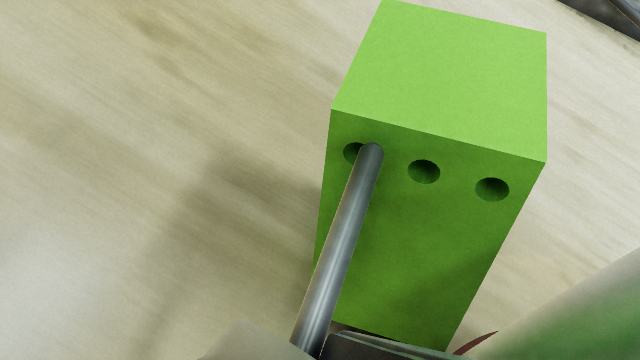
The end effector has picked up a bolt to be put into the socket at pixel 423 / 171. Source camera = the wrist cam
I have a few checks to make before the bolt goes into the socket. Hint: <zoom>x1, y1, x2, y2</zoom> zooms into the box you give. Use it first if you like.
<zoom>230, 70, 450, 290</zoom>
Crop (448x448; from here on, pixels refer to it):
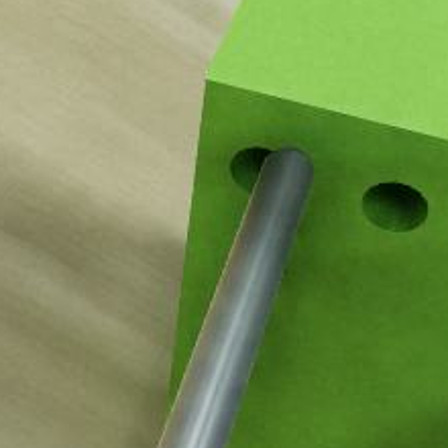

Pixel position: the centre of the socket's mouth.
[394, 207]

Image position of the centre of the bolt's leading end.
[292, 160]

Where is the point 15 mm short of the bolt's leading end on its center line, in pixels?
[243, 299]

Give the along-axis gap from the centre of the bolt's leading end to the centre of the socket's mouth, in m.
0.0011

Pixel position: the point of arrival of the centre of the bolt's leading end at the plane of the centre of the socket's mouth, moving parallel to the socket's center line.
[295, 152]

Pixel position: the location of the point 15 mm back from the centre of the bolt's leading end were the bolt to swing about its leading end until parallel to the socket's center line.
[246, 291]

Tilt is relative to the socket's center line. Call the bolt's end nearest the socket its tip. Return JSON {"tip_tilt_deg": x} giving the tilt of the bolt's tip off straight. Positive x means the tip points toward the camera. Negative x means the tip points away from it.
{"tip_tilt_deg": 4}

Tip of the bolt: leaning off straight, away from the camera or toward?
Toward

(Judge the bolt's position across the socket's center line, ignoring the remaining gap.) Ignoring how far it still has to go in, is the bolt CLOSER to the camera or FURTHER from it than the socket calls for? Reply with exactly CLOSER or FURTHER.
CLOSER

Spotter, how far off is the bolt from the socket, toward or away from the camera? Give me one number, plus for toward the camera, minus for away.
+3.0 mm

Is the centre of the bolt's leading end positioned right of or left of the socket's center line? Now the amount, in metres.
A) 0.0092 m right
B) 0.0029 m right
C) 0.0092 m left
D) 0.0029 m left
C

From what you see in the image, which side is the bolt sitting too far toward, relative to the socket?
The left
